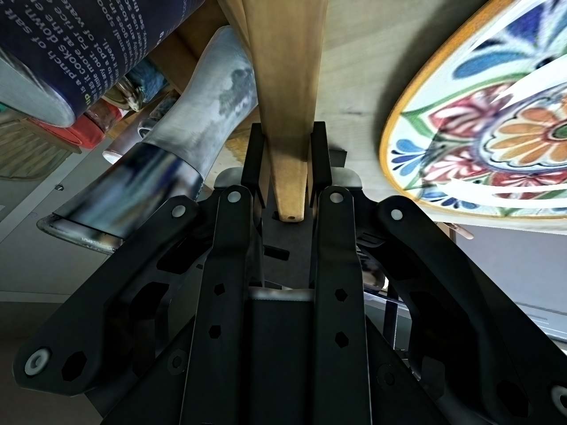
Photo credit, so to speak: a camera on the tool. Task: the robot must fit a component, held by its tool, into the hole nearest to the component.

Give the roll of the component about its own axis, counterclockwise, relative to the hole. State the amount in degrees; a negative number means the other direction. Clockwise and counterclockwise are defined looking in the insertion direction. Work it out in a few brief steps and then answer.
Across its leading end, its midline runs from (283, 219) to (300, 219)
Matched to the hole, that would run from (283, 217) to (300, 222)
So it's rolled about 16° counterclockwise
Final answer: 16
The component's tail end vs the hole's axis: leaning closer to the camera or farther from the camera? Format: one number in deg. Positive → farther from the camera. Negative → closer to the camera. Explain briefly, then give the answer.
If it were straight, the component would be seen about 23° from end-on
It's seen about 19° from end-on
Its tail end leans 23 - 19 = 4° closer to the camera, so its leading end points farther from the camera
Final answer: -4
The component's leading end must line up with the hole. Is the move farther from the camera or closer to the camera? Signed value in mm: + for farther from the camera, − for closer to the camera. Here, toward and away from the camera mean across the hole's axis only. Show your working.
Leading end at (291, 219), hole at (285, 217)
Gap along the axis ≈ 2.2 mm
Pushed straight in, it lands at (291, 220)
Its miss has a component of 4.7 px closer to the camera
Scale that way ≈ 0.78 px/mm
Offset = 4.7 / 0.78 = 6.0 mm
Final answer: 6.0
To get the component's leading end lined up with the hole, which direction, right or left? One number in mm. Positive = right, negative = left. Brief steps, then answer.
Leading end at (291, 219), hole at (285, 217)
Gap along the axis ≈ 2.2 mm
Pushed straight in, it lands at (291, 220)
Its miss has a component of 5.2 px right
Scale that way ≈ 0.85 px/mm
Offset = 5.2 / 0.85 = 6.1 mm
Final answer: -6.1
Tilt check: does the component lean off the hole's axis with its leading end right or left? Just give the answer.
left
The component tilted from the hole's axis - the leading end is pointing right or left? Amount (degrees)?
4° left
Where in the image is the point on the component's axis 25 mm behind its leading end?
(291, 211)
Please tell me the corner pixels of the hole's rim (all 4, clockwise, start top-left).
(274, 210), (300, 216), (297, 224), (271, 218)
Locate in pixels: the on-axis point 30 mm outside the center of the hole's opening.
(281, 206)
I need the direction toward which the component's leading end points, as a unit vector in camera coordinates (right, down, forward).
[0.05, 0.37, 0.93]
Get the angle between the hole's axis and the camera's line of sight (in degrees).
24
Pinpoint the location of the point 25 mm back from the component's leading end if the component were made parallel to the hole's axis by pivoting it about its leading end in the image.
(289, 210)
